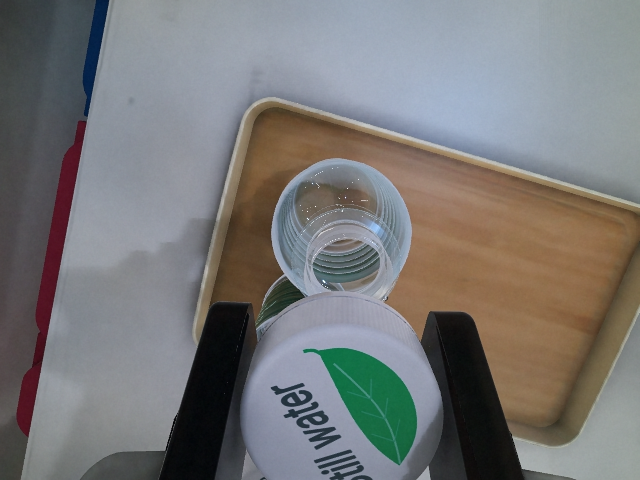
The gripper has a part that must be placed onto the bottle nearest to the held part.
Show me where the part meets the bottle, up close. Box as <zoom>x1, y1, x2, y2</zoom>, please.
<zoom>130, 90, 520, 480</zoom>
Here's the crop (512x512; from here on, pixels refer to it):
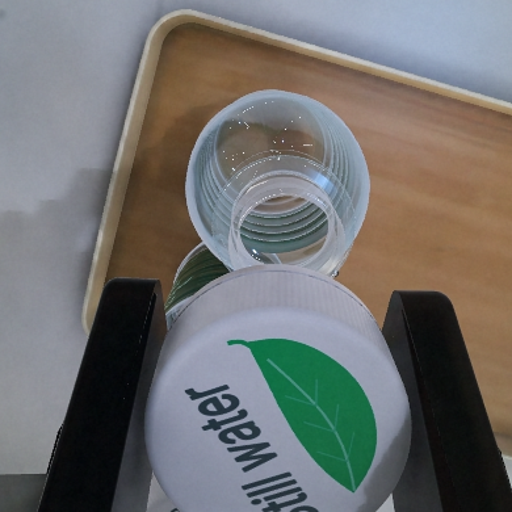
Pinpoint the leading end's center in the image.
(273, 373)
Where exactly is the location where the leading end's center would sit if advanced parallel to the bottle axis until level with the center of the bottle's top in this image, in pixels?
(268, 274)
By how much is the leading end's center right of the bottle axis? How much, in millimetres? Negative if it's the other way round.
-4.5
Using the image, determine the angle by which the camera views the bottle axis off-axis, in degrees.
17°
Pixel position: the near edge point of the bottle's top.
(280, 187)
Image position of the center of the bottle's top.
(286, 245)
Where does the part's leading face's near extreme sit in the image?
(261, 263)
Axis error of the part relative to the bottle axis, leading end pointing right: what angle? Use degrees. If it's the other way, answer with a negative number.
0
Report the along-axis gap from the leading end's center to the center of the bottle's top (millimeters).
41.9 mm
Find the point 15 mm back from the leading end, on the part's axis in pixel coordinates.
(277, 436)
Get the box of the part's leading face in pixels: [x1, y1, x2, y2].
[160, 263, 388, 475]
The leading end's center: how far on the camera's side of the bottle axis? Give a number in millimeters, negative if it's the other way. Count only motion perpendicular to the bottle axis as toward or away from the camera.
-6.0
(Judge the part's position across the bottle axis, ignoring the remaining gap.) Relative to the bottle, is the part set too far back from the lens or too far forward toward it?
Too far back from the lens, 6.0 mm.
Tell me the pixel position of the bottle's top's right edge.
(346, 239)
